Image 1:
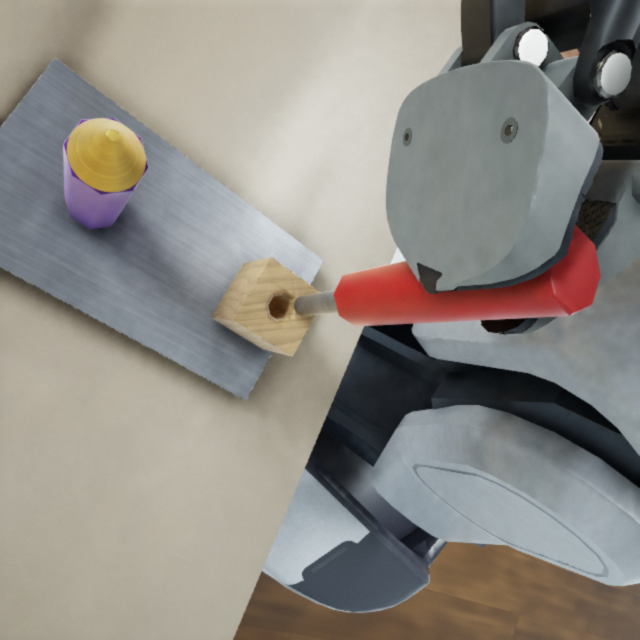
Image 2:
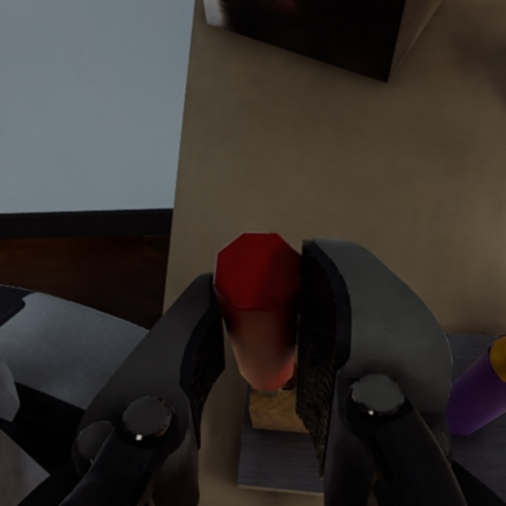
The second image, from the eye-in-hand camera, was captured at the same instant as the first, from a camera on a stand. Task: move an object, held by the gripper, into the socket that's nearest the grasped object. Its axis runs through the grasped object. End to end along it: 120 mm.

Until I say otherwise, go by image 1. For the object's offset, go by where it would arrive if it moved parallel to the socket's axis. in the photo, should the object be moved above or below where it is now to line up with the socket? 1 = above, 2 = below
2
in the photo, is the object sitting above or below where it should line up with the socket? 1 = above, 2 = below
1
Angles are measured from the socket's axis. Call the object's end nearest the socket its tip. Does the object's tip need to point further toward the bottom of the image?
No
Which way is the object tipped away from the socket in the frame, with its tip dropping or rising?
dropping
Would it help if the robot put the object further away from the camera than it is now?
No
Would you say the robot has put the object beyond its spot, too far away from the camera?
Yes
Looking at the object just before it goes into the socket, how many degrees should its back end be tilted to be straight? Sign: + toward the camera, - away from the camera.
+2°
